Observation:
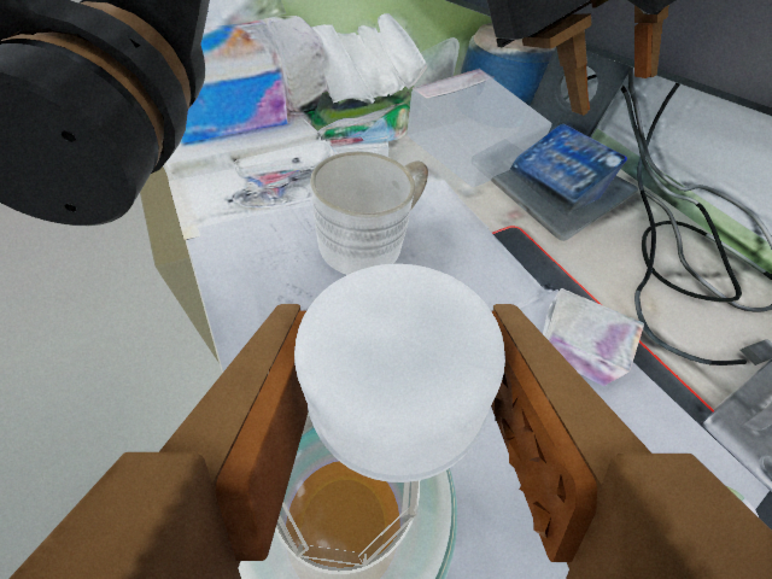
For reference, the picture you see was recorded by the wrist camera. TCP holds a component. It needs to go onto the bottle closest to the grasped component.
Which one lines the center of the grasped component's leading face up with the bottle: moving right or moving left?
Left
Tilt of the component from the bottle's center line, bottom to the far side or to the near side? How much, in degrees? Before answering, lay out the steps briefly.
If it were straight, the component would be seen about 23° from end-on
It's seen about 26° from end-on
Its rear end leans 26 - 23 = 3° to the far side, so its bottom points to the near side
Answer: Near side, 3°
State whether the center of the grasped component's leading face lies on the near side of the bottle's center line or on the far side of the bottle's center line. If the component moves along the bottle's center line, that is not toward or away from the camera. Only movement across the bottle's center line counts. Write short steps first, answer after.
Bottom at (397, 385), bottle at (345, 469)
Gap along the axis ≈ 4.1 mm
Pushed straight on, it lands at (394, 393)
Its miss has a component of 85.9 px to the far side
Scale that way ≈ 6.08 px/mm
Offset = 85.9 / 6.08 = 14.1 mm
Answer: Far side
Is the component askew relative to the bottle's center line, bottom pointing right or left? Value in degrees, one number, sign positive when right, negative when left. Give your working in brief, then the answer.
Bottom at (397, 385)
10 mm back along its center line: (398, 355)
If it were straight, that would be at (406, 360)
The difference has a component of 8.6 px left
At about 6.66 px/mm, that's 8.6 / 6.66 = 1.3 mm
Its rear end leans asin(1.3 / 10) = 7° that way, so its bottom points right
Answer: 7
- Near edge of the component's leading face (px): (373, 480)
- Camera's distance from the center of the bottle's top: 6.2 cm
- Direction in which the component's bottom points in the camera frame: [0.01, 0.66, 0.75]
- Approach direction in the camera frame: [-0.11, 0.59, 0.80]
